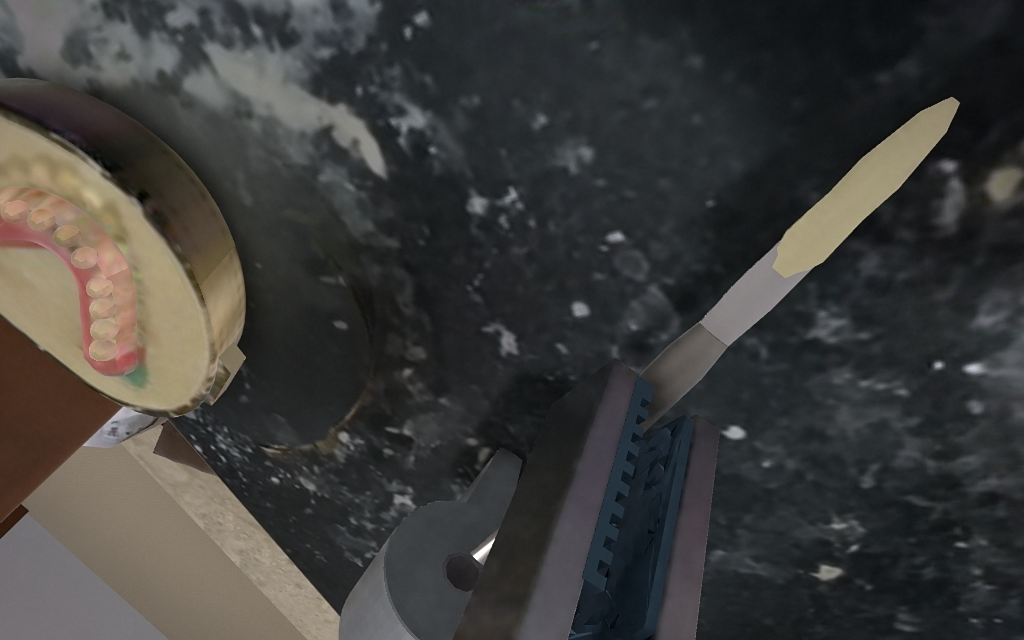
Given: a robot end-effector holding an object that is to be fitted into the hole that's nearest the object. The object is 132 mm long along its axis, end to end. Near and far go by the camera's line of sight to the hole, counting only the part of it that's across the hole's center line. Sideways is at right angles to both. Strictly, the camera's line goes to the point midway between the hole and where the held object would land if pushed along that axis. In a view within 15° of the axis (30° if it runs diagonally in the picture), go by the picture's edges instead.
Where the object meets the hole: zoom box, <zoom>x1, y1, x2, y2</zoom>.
<zoom>390, 490, 540, 640</zoom>
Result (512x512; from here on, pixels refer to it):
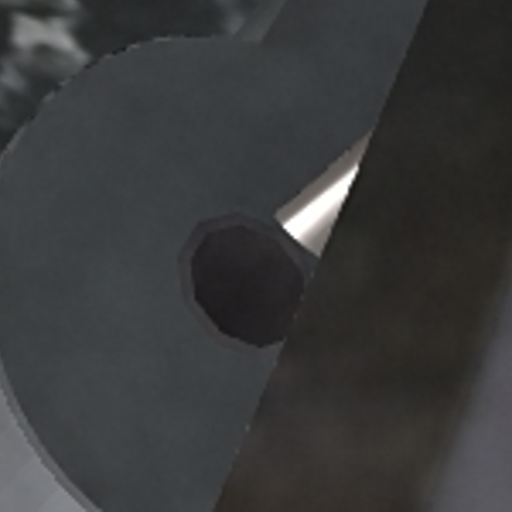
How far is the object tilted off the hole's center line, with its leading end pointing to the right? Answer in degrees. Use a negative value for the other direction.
-2
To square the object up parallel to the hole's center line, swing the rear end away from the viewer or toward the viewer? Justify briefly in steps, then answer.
If it were straight, the object would be seen about 35° from end-on
It's seen about 47° from end-on
Its rear end leans 47 - 35 = 12° away from the viewer, so its leading end points toward the viewer
So: Toward
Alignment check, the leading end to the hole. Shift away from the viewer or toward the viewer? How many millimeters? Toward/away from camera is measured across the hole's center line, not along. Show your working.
Leading end at [306, 239], hole at [249, 285]
Gap along the axis ≈ 22.5 mm
Pushed straight in, it lands at [187, 367]
Its miss has a component of 101.9 px toward the viewer
Scale that way ≈ 11.41 px/mm
Offset = 101.9 / 11.41 = 8.9 mm
So: Away, 8.9 mm
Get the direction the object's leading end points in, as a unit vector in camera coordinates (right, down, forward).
[-0.57, 0.70, 0.43]
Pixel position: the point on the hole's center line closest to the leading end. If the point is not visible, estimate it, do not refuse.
[368, 155]
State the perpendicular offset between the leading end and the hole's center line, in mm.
9.0 mm
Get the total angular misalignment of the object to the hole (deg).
13°
